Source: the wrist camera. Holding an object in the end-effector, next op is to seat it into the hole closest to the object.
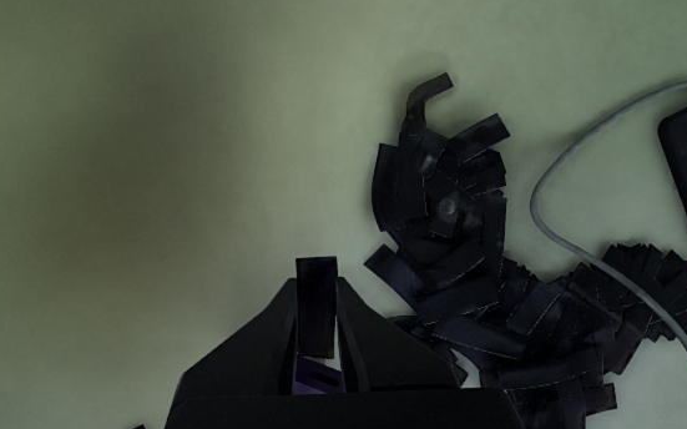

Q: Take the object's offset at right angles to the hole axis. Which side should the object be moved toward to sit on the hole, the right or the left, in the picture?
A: right
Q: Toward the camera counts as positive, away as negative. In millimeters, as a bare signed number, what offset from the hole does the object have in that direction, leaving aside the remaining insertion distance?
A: -5.7
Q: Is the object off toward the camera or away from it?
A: away
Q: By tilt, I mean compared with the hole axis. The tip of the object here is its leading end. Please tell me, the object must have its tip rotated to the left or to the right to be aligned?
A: To the left.
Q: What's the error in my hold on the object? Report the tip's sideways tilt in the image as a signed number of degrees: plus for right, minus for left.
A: 15°
